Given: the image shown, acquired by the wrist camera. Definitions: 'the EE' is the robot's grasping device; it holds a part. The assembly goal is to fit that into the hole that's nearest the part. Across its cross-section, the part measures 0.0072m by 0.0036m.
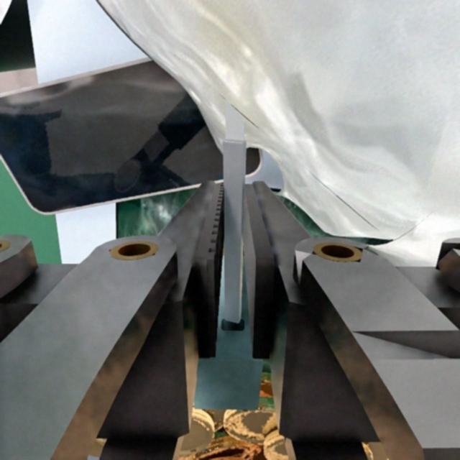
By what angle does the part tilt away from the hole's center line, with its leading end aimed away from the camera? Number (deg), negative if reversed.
+1.3

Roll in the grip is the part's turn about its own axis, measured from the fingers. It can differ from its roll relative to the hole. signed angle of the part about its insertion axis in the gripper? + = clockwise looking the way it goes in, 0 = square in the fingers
+17.1°

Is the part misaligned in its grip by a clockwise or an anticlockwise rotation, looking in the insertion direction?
Clockwise

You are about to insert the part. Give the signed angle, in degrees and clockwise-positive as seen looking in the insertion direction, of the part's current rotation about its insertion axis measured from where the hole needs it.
+17.2°

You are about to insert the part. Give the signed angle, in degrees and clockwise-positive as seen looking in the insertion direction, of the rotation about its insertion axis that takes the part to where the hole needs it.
-17.2°

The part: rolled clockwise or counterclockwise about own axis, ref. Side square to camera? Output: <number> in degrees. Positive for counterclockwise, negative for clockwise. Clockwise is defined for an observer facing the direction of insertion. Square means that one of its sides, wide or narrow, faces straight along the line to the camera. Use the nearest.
-16.8

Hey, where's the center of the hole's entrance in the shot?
(232, 324)

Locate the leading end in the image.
(232, 319)

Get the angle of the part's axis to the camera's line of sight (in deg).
41.1

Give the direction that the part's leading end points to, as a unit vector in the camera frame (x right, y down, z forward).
[0.00, 0.84, 0.54]

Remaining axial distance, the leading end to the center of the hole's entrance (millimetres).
3.3 mm

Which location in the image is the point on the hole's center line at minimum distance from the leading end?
(232, 319)

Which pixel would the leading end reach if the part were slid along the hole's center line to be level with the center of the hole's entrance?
(232, 324)

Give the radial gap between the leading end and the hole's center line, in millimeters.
0.1
